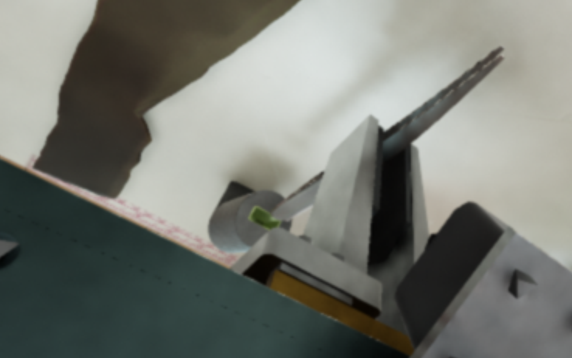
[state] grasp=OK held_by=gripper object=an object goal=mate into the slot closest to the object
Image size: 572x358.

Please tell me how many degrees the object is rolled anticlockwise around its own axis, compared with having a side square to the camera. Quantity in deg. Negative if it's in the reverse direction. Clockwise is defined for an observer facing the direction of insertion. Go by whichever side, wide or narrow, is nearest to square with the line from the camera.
30
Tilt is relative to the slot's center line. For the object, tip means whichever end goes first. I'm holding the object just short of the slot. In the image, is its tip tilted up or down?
Down
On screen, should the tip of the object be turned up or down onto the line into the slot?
up
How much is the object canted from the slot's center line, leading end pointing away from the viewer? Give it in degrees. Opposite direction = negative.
-5
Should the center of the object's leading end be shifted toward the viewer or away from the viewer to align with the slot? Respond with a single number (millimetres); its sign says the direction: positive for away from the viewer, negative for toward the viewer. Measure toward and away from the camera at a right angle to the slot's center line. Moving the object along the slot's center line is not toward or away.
0
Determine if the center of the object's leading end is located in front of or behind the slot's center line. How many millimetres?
0 mm
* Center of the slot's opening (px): [265, 219]
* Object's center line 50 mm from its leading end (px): [329, 180]
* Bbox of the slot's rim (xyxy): [249, 206, 280, 232]
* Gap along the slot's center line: 13 mm
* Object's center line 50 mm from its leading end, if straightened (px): [325, 207]
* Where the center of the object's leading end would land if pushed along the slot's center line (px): [265, 220]
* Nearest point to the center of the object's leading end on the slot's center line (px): [275, 217]
